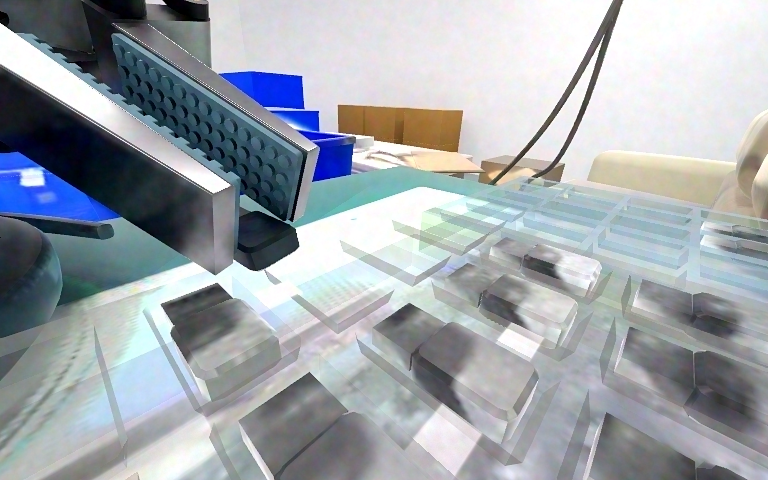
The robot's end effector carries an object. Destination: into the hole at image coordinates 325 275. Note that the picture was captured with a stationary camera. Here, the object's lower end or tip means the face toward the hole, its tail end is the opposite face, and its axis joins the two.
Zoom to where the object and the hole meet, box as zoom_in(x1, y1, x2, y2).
zoom_in(0, 20, 460, 480)
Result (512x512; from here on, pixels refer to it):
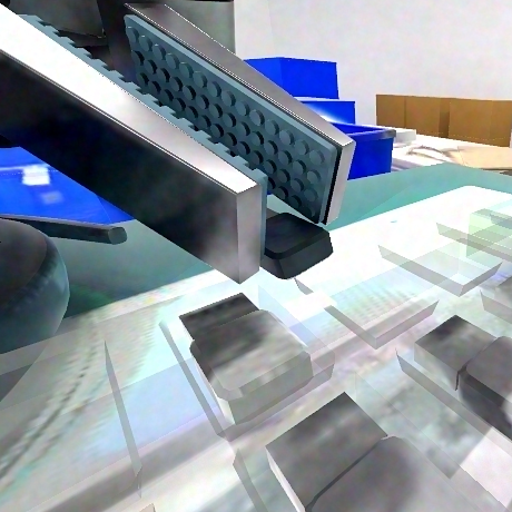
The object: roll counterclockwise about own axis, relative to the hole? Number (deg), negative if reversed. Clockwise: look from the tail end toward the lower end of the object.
+5
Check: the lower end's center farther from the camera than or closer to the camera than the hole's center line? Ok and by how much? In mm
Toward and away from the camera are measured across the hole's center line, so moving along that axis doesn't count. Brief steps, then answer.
Lower end at [278, 249], hole at [362, 284]
Gap along the axis ≈ 5.4 mm
Pushed straight in, it lands at [282, 268]
Its miss has a component of 26.2 px farther from the camera
Scale that way ≈ 1.97 px/mm
Offset = 26.2 / 1.97 = 13.3 mm
Answer: Farther, 13.3 mm
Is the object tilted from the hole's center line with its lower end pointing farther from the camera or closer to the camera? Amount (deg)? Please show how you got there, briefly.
If it were straight, the object would be seen about 66° from end-on
It's seen about 61° from end-on
Its tail end leans 66 - 61 = 5° closer to the camera, so its lower end points farther from the camera
Answer: Farther, 5 deg
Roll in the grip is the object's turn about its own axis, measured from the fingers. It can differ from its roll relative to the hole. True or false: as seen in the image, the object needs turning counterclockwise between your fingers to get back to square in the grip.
True
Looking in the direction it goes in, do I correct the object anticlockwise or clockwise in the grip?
anticlockwise
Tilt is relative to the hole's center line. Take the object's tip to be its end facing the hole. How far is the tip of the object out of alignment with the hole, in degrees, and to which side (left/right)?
7 degrees, right
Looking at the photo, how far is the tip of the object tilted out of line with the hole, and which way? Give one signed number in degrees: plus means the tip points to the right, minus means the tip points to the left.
7°
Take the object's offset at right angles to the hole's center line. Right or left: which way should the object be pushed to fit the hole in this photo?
It should be pushed to the right.
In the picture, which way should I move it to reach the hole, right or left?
right
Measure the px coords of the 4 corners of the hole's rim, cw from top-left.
[288, 272], [353, 249], [442, 297], [375, 338]
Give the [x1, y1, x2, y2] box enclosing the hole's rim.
[288, 249, 442, 338]
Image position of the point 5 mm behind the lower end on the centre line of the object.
[273, 232]
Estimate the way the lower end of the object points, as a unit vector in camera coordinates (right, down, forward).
[0.04, 0.84, 0.54]
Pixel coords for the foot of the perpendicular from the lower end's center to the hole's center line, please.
[360, 264]
